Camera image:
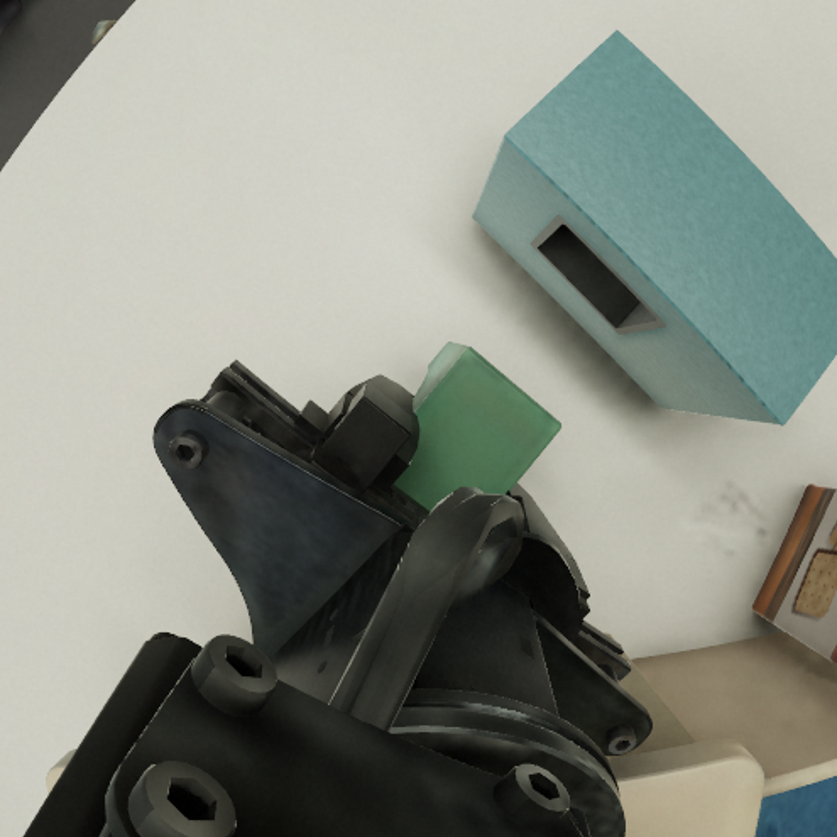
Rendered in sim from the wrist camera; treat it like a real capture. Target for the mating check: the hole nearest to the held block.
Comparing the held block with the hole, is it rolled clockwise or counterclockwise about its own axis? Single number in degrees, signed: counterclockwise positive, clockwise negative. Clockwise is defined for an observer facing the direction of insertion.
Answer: -7
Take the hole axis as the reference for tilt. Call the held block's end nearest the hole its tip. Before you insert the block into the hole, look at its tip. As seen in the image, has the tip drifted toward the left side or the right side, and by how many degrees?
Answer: The left side, 5 degrees
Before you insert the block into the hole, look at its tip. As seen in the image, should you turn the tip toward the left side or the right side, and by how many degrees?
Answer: The right side, 5 degrees
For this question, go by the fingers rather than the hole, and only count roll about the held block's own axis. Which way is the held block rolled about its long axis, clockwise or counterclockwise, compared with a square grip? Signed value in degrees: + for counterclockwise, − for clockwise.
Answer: 0
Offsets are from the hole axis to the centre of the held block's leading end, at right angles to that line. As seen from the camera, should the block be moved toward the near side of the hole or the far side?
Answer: far
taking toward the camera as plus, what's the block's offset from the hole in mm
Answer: +3.9 mm
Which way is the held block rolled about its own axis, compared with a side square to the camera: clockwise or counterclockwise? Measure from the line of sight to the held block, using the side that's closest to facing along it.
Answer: clockwise
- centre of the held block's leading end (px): [503, 379]
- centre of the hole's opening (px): [592, 281]
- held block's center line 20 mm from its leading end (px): [450, 443]
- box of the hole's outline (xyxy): [536, 222, 658, 328]
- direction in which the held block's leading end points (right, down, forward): [0.64, -0.77, 0.08]
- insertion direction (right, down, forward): [0.71, -0.70, 0.08]
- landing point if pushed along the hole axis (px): [597, 280]
